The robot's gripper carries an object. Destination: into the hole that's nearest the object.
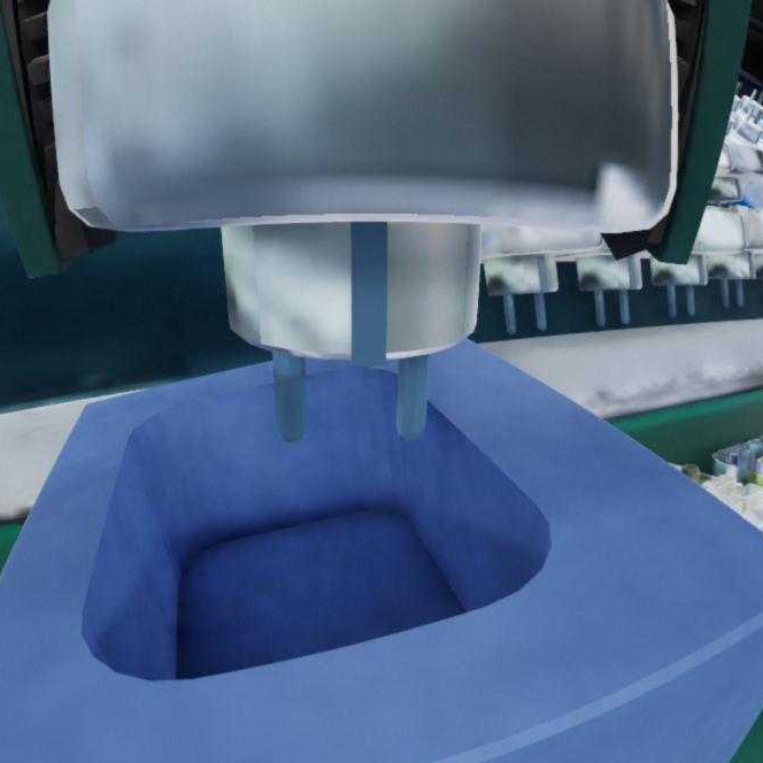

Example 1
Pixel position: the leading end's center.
[351, 439]
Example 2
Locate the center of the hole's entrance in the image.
[284, 465]
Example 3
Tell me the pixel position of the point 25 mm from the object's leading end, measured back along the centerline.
[352, 283]
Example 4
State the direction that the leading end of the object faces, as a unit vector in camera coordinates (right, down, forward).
[0.05, 0.89, 0.45]
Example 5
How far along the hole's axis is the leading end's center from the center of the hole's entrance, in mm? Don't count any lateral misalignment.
1.7 mm
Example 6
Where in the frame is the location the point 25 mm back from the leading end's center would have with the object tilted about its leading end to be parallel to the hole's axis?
[327, 284]
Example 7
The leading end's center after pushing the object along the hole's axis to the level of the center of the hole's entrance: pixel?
[352, 448]
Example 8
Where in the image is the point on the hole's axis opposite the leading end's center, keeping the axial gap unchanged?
[282, 455]
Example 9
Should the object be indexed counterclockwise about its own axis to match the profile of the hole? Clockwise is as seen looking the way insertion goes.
yes
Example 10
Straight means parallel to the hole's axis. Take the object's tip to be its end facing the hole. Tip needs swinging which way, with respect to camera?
Toward the camera.
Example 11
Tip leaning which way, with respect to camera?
Away from the camera.
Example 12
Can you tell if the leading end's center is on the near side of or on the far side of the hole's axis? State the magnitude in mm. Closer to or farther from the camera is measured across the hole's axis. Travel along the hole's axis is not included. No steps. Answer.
1.5 mm to the far side
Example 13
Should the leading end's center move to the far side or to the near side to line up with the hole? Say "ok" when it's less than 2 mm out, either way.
ok
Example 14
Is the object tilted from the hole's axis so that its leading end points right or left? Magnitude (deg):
8 deg left
